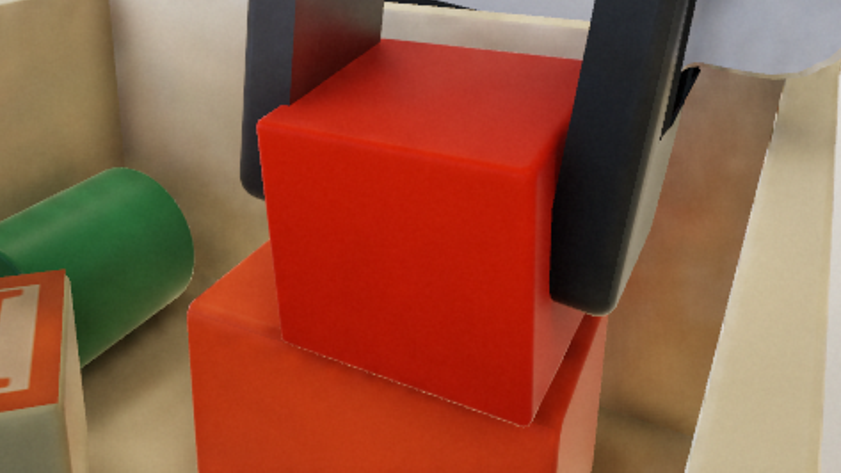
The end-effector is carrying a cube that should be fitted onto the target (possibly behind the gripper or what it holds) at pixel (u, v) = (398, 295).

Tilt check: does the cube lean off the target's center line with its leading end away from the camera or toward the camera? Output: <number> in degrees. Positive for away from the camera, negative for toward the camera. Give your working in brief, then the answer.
If it were straight, the cube would be seen about 58° from end-on
It's seen about 53° from end-on
Its rear end leans 58 - 53 = 5° toward the camera, so its leading end points away from the camera
=> +5
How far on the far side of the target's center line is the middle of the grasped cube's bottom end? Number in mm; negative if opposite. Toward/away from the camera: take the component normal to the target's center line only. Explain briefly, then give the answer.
Leading end at [446, 310], target at [398, 295]
Gap along the axis ≈ 1.8 mm
Pushed straight on, it lands at [445, 322]
Its miss has a component of 23.3 px toward the camera
Scale that way ≈ 4.34 px/mm
Offset = 23.3 / 4.34 = 5.4 mm
=> -5.4
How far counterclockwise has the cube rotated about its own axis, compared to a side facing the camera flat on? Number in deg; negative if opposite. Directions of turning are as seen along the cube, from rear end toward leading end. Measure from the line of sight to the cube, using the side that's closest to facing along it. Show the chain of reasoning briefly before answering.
Across its leading end, its midline runs from [339, 278] to [571, 346]
Square to the camera, that would run from [324, 307] to [574, 312]
So it's rolled about 24° clockwise
=> -24
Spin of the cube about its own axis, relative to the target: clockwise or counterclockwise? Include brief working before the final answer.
Across its leading end, its midline runs from [339, 278] to [571, 346]
Matched to the target, that would run from [336, 282] to [573, 341]
So it's rolled about 4° clockwise
=> clockwise
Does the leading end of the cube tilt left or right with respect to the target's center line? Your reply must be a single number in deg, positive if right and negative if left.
+3
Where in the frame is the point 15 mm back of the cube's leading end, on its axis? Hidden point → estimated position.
[443, 202]
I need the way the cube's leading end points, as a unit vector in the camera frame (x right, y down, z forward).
[0.10, 0.92, 0.37]
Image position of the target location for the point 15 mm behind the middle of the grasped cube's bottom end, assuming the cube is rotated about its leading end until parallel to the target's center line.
[450, 197]
